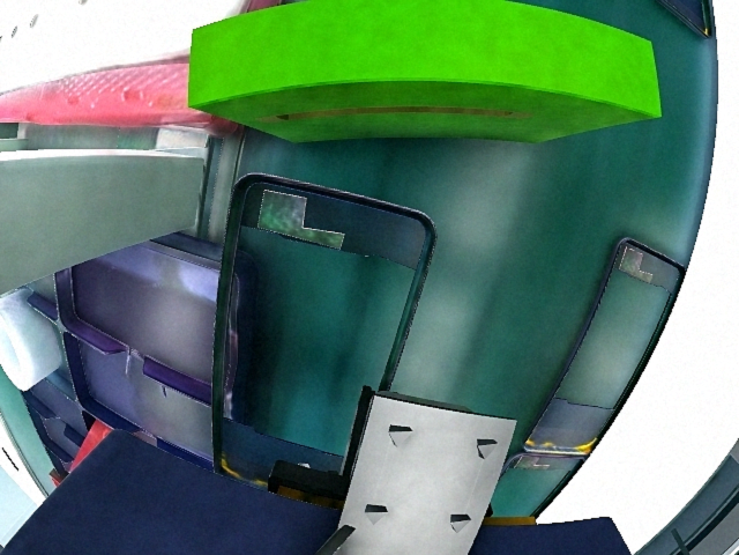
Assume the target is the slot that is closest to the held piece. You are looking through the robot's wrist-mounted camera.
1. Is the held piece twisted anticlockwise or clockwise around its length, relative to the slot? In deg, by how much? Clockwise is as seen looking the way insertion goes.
clockwise, 2°
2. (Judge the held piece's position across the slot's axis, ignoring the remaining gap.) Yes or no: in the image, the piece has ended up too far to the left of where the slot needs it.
Yes
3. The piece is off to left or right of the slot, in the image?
Left
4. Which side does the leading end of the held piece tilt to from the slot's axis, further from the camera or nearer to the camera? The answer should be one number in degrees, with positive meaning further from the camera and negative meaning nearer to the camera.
1
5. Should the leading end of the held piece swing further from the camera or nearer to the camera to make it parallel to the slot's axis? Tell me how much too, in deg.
nearer, 1°
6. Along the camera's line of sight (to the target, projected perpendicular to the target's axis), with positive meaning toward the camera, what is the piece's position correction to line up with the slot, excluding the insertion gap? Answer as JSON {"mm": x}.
{"mm": 9.7}
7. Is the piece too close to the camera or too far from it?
Too far
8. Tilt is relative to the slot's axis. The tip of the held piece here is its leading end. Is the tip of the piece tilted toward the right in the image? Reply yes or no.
yes
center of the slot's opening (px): (394, 109)
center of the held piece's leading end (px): (337, 189)
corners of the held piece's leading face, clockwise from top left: (246, 170), (254, 171), (428, 212), (431, 213)
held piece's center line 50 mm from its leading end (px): (308, 317)
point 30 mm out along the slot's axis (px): (396, 199)
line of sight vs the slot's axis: 77°
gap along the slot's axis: 26.3 mm
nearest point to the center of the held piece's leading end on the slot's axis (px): (396, 188)
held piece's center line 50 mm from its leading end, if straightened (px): (343, 320)
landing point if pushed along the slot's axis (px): (335, 117)
